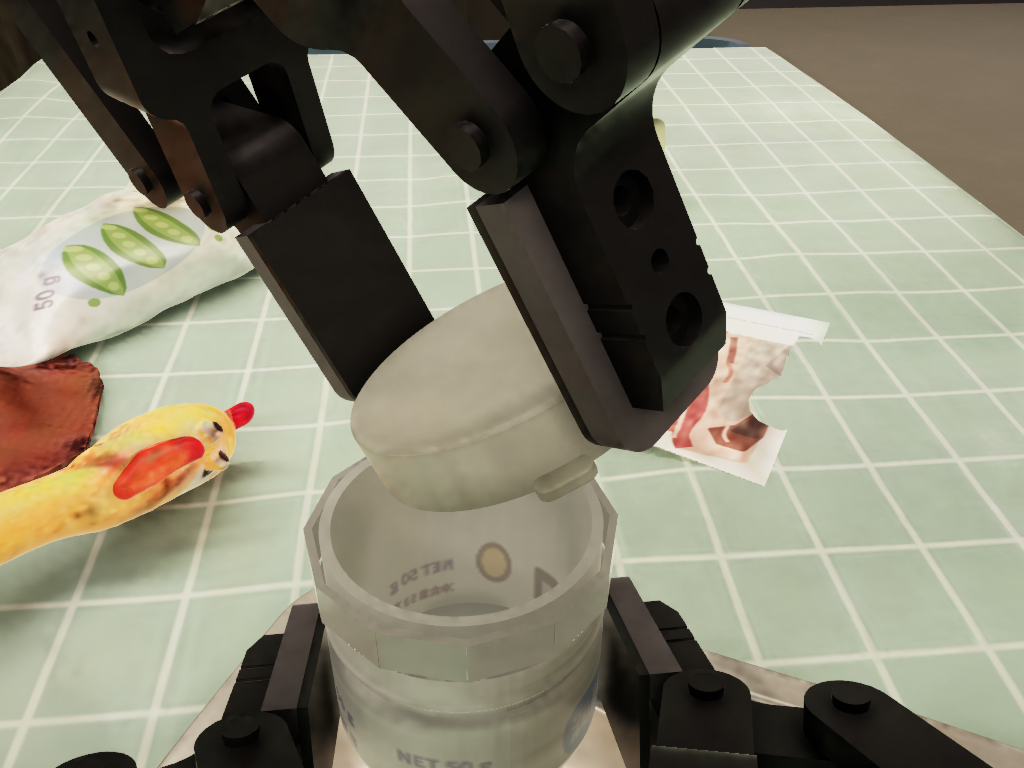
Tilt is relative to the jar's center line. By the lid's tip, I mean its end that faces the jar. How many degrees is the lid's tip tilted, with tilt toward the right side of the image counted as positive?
25°
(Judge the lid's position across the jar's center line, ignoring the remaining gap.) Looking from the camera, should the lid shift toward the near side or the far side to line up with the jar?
Near side
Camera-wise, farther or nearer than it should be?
Farther
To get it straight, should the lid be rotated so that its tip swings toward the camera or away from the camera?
Away from the camera
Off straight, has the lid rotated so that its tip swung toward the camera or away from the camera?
Toward the camera
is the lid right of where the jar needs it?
yes
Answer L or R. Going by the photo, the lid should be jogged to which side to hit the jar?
L
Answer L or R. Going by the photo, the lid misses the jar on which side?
R
